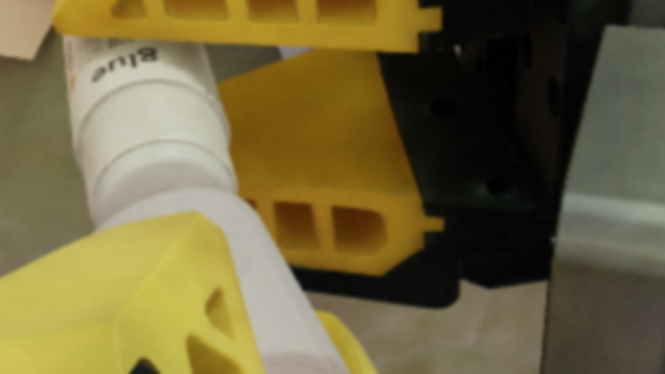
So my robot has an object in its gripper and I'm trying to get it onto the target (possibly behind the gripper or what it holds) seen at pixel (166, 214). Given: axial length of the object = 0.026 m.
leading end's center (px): [168, 265]
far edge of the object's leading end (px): [177, 328]
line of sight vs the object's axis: 49°
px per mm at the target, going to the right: 6.9
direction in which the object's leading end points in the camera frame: [-0.38, -0.67, 0.63]
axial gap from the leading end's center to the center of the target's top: 22.3 mm
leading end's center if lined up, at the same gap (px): [185, 316]
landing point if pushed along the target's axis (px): [151, 164]

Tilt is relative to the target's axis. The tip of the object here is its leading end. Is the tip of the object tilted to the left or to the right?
The tip is tilted to the left.

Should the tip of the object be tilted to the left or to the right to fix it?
The tip should be tilted to the right.

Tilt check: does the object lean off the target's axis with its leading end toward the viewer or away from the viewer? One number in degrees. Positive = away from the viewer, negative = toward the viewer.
-8

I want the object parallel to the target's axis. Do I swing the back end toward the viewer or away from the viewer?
toward

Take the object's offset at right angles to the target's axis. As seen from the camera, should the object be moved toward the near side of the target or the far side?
far

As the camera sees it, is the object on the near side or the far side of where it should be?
the near side
